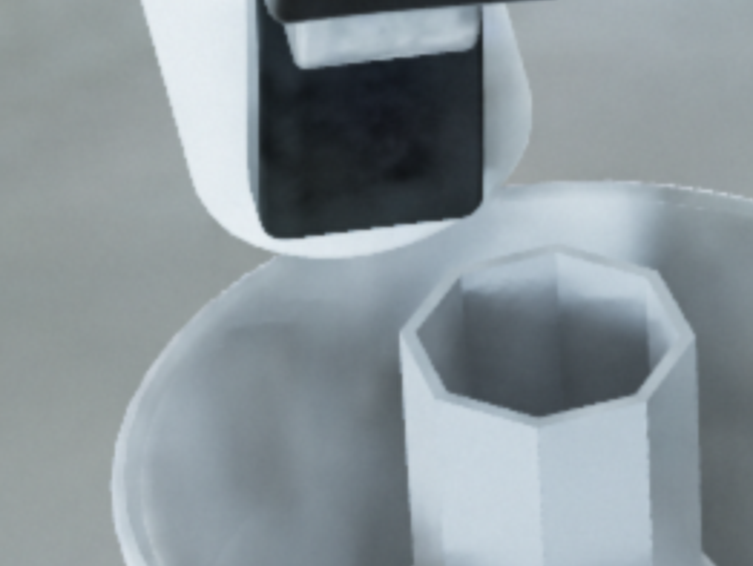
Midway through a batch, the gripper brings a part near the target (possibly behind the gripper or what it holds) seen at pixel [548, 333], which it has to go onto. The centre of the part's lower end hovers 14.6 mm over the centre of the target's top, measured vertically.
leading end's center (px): x=365, y=151
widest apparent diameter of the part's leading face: 342 px
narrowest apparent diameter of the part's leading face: 214 px
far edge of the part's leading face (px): x=360, y=44
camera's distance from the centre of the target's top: 67.7 cm
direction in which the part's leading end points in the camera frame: [0.21, 0.76, 0.61]
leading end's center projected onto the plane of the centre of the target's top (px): x=373, y=268
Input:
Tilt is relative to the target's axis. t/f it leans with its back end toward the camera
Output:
true
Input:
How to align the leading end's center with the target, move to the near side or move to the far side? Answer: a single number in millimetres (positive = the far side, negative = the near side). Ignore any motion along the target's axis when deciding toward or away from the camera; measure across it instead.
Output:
-12.0
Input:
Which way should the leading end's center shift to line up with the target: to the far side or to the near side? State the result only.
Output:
near side
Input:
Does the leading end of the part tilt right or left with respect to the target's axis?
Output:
right
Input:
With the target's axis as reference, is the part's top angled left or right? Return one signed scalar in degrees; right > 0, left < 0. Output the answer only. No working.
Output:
-9
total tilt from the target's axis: 9 degrees
